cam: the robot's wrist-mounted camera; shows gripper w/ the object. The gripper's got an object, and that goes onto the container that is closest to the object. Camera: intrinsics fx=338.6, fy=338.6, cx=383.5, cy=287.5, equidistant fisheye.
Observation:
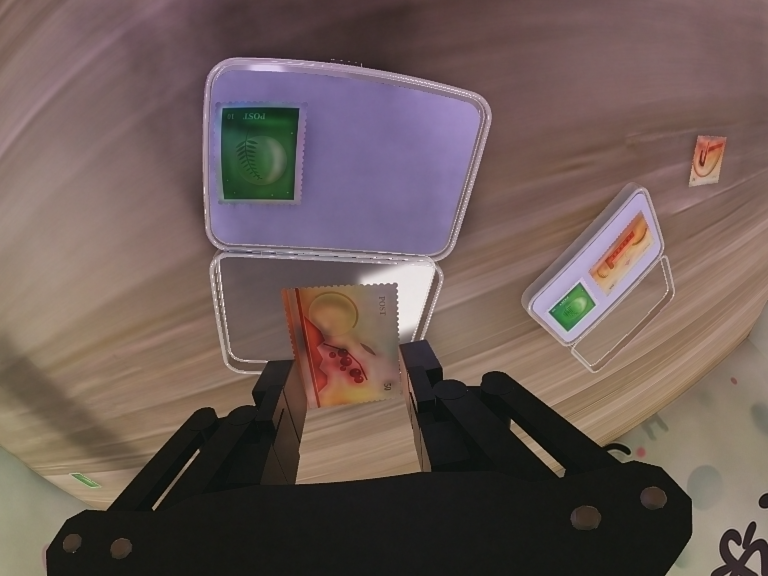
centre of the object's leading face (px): (346, 349)
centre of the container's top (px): (332, 255)
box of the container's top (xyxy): [207, 53, 498, 374]
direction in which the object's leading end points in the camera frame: [-0.09, -0.40, 0.91]
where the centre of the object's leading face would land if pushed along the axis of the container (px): (337, 290)
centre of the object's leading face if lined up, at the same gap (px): (340, 312)
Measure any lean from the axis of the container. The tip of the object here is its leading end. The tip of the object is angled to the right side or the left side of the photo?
It is angled to the right side.
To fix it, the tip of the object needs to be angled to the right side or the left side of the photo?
It needs to be angled to the left side.
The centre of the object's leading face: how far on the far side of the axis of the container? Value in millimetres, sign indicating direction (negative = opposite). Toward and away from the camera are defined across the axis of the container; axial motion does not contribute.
13.9
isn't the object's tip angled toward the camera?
no
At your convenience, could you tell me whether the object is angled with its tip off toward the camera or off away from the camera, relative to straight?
Away
